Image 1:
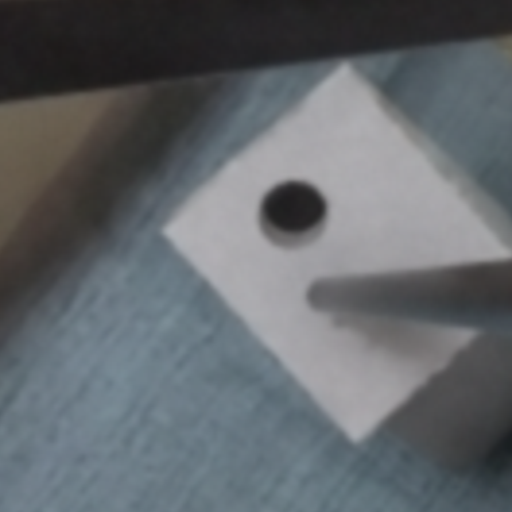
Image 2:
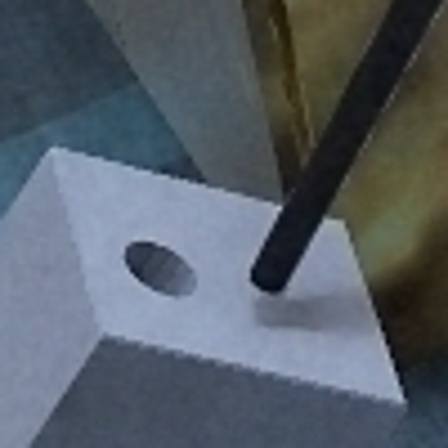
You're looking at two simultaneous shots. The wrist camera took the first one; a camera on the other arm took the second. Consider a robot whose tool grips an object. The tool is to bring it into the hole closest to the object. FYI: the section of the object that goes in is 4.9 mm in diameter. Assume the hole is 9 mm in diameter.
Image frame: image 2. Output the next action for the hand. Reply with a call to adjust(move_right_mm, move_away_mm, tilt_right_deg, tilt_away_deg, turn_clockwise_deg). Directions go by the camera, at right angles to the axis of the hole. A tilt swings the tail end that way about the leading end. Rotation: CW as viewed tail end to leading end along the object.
adjust(-10.7, -2.3, 5, -11, 0)
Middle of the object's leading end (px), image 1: (322, 294)
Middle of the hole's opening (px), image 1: (293, 215)
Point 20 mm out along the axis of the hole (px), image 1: (291, 230)
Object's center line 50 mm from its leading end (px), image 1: (399, 295)
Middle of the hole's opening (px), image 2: (160, 269)
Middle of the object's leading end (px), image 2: (263, 286)
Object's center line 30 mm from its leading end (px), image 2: (384, 62)
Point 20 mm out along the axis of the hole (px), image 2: (247, 139)
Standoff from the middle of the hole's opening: 3.8 mm
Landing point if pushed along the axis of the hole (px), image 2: (247, 310)
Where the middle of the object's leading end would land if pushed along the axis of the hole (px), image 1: (322, 291)

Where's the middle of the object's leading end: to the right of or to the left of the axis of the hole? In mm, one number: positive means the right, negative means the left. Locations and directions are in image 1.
4.0

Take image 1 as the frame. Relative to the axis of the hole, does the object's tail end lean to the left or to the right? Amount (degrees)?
Right, 10 degrees

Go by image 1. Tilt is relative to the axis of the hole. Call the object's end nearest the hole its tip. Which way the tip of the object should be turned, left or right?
It should be turned to the right.
